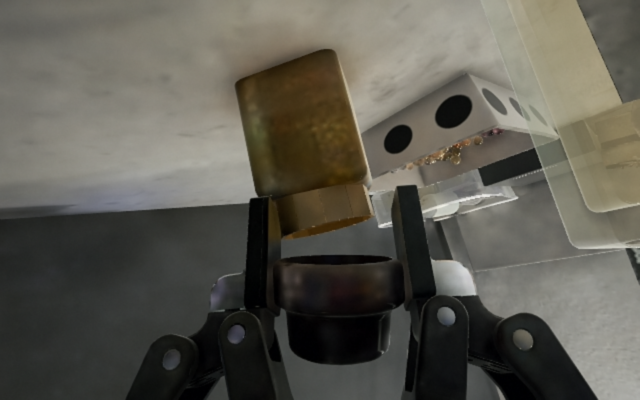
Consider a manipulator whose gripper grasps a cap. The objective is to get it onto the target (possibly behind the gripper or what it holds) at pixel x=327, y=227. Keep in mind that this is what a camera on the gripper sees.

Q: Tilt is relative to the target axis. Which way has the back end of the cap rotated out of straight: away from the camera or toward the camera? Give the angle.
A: Away from the camera, 5.5°
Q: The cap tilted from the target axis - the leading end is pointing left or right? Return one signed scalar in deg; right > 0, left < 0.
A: +13.3
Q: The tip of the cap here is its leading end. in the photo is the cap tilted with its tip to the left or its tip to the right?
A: right
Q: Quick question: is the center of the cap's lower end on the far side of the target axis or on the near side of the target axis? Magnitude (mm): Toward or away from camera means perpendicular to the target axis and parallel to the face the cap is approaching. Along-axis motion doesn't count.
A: Unclear from this view: somewhere between 24 mm to the near side and 6 mm to the near side. I'd look again from closer, or from another side.
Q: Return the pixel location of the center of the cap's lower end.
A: (336, 258)
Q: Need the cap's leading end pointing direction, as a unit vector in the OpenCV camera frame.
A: [-0.01, -1.00, 0.08]
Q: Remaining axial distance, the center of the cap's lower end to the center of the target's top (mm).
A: 13 mm
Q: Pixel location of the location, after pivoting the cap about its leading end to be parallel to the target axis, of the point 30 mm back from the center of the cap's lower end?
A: (358, 345)
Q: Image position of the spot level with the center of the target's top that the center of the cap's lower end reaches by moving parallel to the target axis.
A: (328, 223)
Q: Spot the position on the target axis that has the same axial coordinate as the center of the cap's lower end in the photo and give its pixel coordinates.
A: (335, 259)
